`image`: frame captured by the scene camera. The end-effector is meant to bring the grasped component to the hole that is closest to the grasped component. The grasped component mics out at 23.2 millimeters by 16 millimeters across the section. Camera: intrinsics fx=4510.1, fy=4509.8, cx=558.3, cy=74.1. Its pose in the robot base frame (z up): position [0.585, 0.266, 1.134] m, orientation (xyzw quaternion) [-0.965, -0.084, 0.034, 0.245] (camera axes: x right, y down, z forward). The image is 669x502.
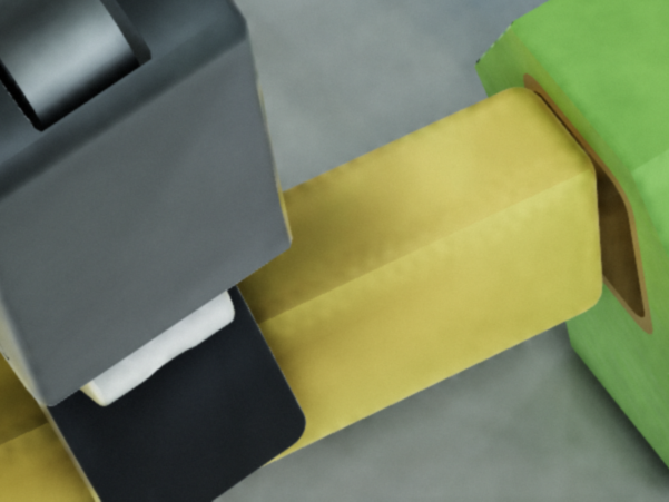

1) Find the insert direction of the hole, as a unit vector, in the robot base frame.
[0.72, 0.69, 0.00]

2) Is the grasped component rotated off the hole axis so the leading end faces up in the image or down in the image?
Down

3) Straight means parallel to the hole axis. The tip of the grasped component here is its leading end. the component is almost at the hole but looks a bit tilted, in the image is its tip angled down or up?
its tip is angled down.

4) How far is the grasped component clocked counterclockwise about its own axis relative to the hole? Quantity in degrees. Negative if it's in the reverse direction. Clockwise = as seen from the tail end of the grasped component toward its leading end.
+5

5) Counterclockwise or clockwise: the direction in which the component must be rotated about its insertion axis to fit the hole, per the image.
clockwise

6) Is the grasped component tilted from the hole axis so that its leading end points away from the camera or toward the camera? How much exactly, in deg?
5° away

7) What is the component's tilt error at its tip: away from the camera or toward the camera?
The tip is off by 5° away from the camera.

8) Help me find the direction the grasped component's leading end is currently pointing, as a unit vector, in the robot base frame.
[0.75, 0.65, -0.11]

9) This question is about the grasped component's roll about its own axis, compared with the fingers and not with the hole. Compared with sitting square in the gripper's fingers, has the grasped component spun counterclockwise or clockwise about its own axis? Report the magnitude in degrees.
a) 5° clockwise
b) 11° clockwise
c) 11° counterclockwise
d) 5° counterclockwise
b

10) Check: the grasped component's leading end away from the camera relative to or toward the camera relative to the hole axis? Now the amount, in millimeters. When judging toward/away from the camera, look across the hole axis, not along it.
2.0 mm toward

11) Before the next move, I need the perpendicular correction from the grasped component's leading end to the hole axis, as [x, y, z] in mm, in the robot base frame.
[1.0, -1.0, -2.8]

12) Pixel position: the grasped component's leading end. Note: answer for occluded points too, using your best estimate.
(571, 189)

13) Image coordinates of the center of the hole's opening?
(588, 205)

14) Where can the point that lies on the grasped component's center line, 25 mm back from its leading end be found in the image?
(362, 287)

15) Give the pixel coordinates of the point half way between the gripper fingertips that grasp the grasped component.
(162, 415)

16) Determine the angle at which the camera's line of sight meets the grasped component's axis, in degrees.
72

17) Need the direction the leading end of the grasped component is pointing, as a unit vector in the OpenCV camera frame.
[0.86, -0.40, 0.32]

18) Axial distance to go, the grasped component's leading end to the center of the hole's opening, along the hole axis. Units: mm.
1.2 mm

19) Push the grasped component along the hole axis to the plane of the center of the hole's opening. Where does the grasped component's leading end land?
(580, 183)

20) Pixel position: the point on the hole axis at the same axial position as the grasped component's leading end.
(579, 211)

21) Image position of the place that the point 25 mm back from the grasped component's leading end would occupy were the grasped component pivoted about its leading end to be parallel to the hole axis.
(369, 310)
